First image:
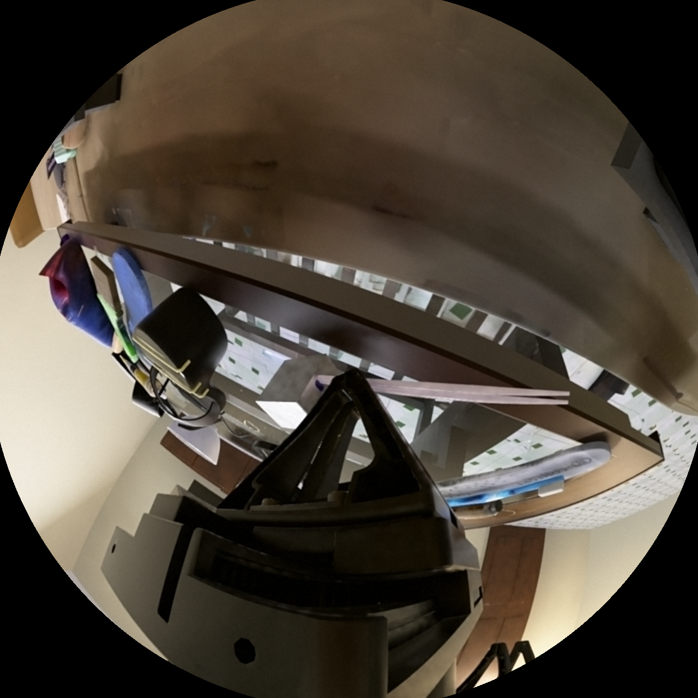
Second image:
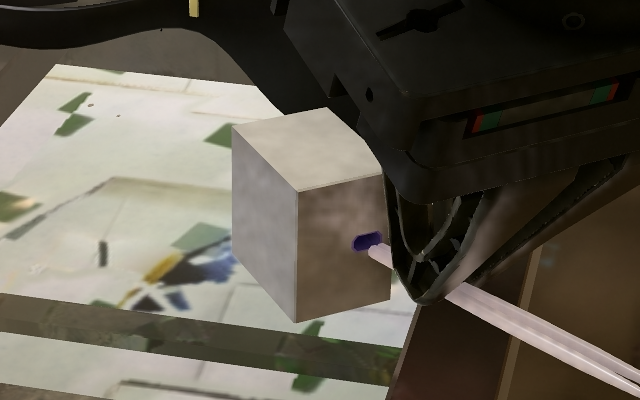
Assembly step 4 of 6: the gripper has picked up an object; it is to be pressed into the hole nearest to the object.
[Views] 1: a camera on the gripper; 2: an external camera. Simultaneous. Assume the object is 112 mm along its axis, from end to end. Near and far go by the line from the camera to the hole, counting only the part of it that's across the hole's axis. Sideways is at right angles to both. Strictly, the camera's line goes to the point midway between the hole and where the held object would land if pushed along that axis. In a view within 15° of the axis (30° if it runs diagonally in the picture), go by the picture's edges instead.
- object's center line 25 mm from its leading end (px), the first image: (354, 383)
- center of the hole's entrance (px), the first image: (319, 385)
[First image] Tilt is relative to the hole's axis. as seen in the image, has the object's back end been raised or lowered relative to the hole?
it's been lowered.
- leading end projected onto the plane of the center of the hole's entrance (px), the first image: (319, 379)
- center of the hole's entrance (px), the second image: (366, 241)
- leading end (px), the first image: (320, 379)
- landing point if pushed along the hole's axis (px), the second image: (375, 248)
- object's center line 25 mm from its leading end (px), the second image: (434, 279)
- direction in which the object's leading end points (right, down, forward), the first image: [-0.70, 0.02, 0.71]
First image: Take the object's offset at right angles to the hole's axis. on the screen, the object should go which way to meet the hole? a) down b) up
a
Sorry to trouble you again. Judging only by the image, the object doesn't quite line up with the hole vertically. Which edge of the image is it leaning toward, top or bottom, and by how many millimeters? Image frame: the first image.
Top, 3.4 mm
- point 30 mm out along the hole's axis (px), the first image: (368, 382)
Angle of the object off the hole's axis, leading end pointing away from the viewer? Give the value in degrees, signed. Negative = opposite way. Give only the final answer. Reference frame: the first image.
10
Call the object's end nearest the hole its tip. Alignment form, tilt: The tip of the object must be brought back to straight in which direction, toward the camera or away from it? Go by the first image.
The tip must be brought back 10° toward the camera.
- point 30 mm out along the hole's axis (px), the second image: (430, 304)
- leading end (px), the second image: (377, 250)
